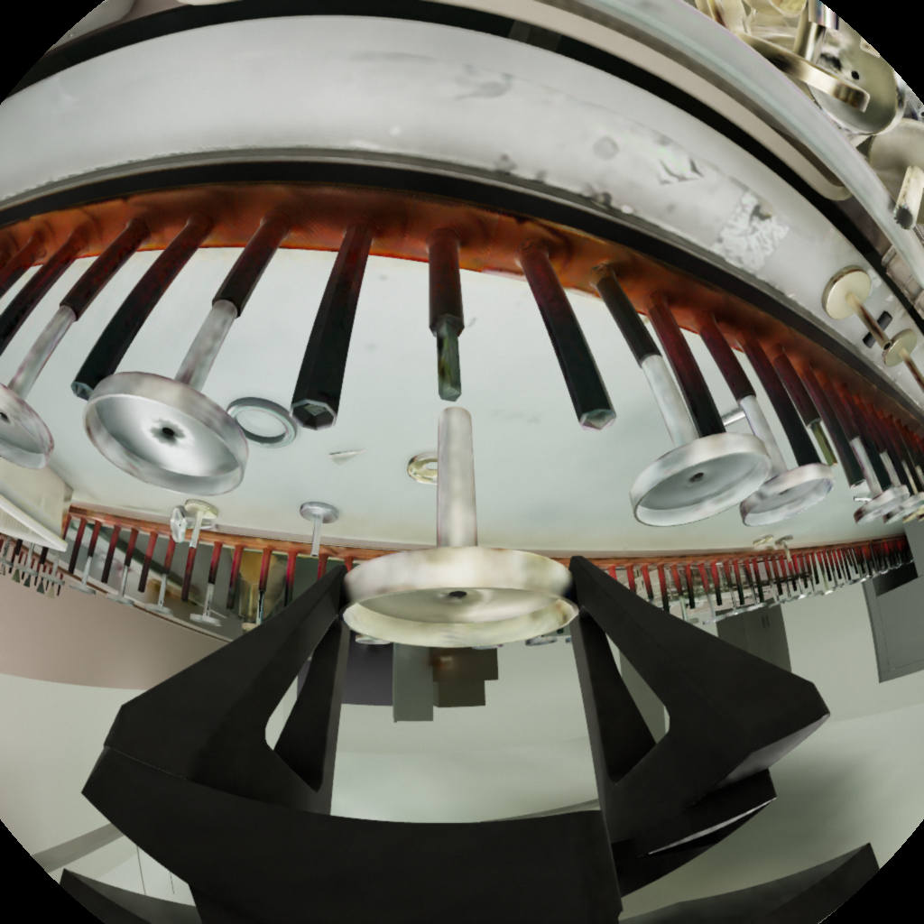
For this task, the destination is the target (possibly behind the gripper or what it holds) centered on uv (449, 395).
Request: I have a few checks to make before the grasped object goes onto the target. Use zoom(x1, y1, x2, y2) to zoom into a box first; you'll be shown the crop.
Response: zoom(390, 350, 510, 470)
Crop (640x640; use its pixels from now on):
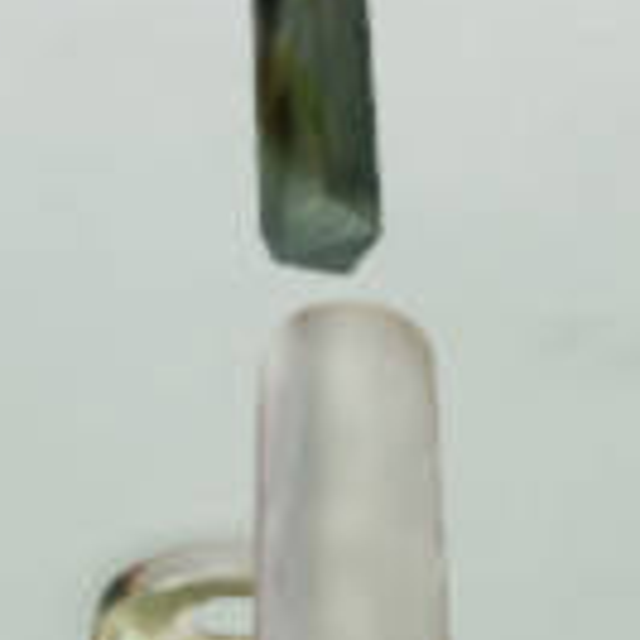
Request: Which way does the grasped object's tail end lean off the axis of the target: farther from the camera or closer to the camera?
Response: Closer
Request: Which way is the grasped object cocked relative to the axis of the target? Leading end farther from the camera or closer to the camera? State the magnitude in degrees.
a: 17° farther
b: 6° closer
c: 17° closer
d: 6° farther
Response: d
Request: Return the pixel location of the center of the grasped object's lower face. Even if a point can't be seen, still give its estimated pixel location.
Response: [346, 363]
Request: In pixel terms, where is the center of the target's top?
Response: [320, 244]
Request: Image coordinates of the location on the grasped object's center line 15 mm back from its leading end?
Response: [349, 530]
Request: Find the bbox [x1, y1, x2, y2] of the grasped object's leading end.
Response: [257, 300, 434, 422]
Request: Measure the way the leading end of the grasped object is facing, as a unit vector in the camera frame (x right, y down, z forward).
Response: [-0.02, -0.80, 0.60]
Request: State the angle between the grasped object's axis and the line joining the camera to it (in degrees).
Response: 47
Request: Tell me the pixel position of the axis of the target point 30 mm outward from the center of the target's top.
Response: [325, 601]
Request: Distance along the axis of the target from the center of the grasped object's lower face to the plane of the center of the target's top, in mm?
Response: 10.2 mm
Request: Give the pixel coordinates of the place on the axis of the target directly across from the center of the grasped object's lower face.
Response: [322, 356]
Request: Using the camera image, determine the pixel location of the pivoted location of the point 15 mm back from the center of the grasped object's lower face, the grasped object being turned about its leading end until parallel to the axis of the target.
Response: [349, 545]
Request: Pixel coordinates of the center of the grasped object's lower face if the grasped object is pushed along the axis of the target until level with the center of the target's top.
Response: [343, 251]
